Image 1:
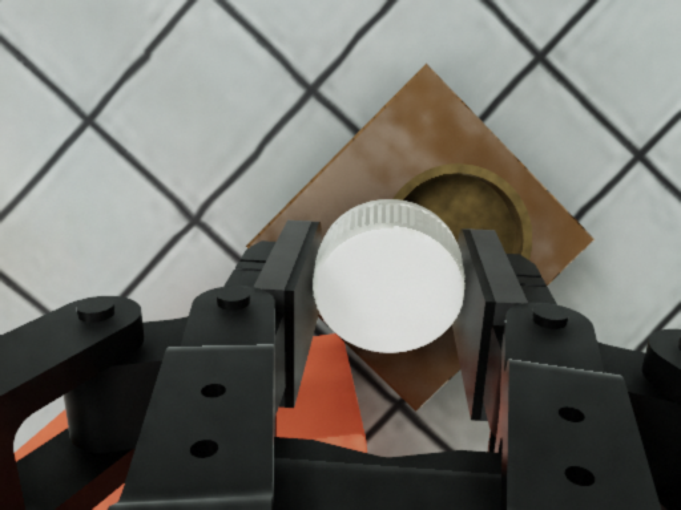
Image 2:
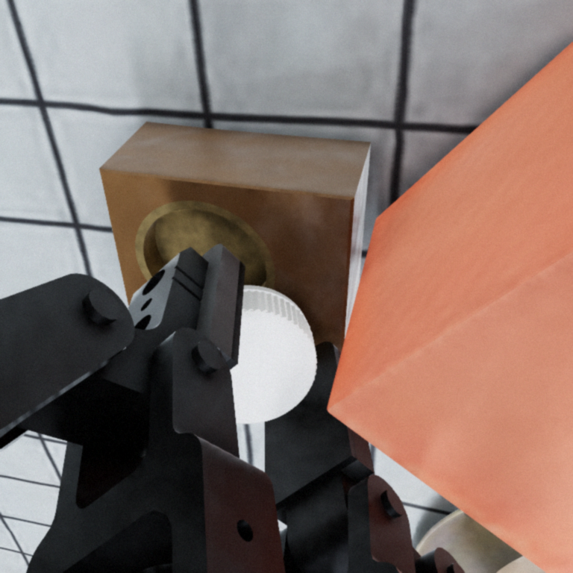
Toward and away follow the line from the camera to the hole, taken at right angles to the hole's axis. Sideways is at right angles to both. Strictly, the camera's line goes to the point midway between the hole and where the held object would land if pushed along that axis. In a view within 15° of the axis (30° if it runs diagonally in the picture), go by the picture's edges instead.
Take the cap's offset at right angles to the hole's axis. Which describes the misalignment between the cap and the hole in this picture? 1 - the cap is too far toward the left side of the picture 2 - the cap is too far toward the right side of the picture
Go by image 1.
1

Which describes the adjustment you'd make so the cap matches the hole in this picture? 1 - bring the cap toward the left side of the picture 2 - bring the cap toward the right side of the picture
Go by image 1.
2

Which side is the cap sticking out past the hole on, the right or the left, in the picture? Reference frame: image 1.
left

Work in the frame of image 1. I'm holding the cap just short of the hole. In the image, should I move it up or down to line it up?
up

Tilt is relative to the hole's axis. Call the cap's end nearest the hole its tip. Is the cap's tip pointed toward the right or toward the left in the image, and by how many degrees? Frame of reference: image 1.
Toward the right, 5°

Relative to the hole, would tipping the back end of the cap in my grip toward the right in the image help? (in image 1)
Yes

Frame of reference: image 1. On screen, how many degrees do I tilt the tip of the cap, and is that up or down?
21°, down
